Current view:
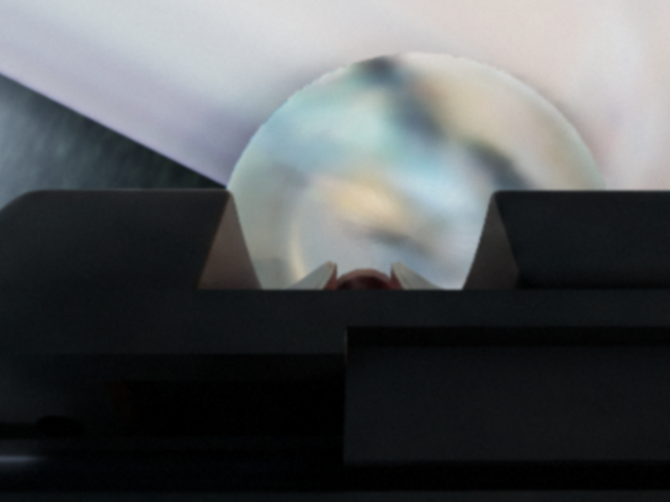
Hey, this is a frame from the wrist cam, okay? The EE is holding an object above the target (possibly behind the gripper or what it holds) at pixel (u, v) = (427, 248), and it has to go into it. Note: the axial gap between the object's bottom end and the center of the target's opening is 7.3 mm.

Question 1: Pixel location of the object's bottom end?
[363, 306]
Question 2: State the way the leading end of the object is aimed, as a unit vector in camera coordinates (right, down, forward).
[-0.14, 0.09, 0.99]
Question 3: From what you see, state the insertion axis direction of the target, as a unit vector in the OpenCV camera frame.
[-0.15, 0.05, 0.99]
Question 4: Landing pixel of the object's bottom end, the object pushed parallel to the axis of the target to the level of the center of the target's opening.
[359, 299]
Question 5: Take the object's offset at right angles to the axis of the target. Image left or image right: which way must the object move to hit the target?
Image right
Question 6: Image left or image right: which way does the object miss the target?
Image left
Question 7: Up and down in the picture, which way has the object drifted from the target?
Down
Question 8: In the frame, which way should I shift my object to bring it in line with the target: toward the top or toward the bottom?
top
